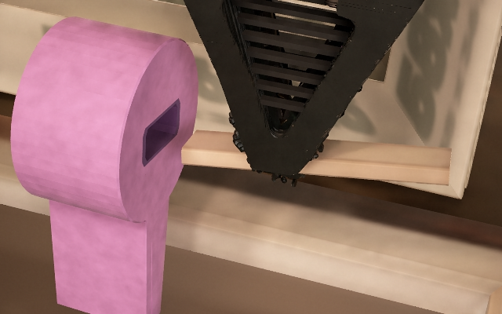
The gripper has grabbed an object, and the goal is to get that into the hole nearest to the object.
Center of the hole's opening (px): [161, 131]
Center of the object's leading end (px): [189, 146]
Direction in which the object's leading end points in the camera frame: [-0.97, -0.08, 0.21]
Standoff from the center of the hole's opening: 12 mm
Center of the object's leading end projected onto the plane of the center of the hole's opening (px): [156, 138]
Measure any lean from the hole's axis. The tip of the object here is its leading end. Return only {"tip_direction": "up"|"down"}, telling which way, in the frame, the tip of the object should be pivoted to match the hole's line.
{"tip_direction": "up"}
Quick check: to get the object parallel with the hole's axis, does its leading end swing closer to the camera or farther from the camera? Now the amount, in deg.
3° farther
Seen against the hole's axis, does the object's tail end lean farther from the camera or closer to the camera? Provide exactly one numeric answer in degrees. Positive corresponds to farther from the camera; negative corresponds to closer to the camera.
3
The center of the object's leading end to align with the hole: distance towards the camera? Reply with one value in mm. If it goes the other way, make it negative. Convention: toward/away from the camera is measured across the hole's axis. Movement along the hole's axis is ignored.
-3
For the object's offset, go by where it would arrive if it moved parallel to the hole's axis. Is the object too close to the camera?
Yes.
